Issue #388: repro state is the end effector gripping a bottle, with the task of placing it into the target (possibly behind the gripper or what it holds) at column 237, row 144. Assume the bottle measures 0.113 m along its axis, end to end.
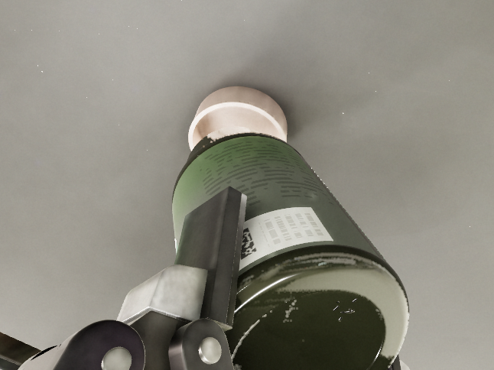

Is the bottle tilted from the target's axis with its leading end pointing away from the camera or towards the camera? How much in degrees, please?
Away, 18 degrees
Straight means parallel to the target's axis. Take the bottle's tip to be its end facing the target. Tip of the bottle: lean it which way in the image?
Right
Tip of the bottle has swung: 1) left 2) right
1
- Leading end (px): [232, 170]
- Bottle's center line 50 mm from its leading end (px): [255, 225]
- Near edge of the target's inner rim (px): [244, 107]
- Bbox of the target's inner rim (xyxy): [193, 106, 282, 177]
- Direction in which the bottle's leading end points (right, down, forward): [-0.27, -0.40, 0.88]
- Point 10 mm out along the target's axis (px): [234, 156]
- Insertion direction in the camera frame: [0.06, -0.62, 0.78]
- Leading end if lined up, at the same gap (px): [232, 167]
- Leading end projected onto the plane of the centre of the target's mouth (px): [237, 147]
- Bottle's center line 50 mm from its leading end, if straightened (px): [216, 249]
